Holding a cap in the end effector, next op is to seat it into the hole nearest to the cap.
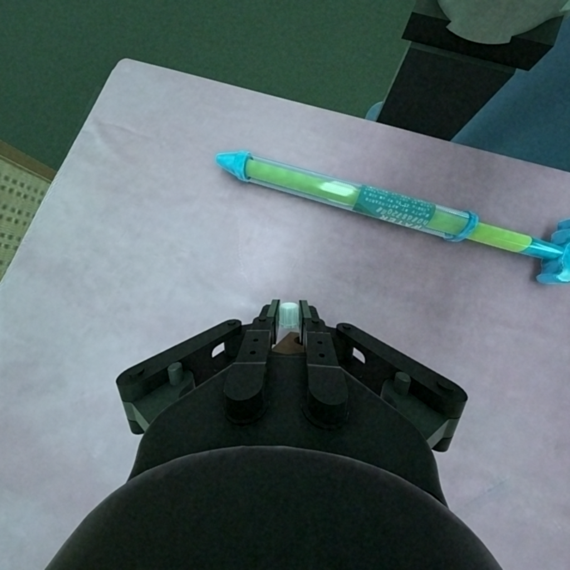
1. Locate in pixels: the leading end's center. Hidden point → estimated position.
(289, 324)

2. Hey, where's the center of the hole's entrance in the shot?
(304, 340)

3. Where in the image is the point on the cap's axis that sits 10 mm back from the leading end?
(289, 312)

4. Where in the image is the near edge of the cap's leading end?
(288, 328)

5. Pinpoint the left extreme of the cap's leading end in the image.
(278, 324)

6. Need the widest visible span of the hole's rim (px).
21

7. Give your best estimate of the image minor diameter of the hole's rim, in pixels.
9

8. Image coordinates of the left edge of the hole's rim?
(293, 340)

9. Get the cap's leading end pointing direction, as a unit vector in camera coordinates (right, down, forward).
[0.02, 0.98, 0.18]

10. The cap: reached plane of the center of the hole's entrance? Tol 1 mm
No

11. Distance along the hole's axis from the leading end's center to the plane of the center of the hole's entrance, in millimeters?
15.8 mm

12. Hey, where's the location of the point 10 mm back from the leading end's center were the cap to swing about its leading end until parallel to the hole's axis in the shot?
(288, 312)

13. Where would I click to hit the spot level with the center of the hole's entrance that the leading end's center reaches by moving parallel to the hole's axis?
(290, 341)

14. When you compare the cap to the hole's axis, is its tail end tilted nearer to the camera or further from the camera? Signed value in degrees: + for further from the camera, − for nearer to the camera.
-4.1

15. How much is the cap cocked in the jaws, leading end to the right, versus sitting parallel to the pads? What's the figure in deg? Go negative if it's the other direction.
2.4

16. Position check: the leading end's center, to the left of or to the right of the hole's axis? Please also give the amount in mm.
12.2 mm left

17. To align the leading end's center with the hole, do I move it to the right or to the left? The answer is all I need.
Right

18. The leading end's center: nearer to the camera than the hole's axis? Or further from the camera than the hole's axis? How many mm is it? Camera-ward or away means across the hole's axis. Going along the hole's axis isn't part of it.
3.3 mm nearer

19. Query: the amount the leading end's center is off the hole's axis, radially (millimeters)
12.7
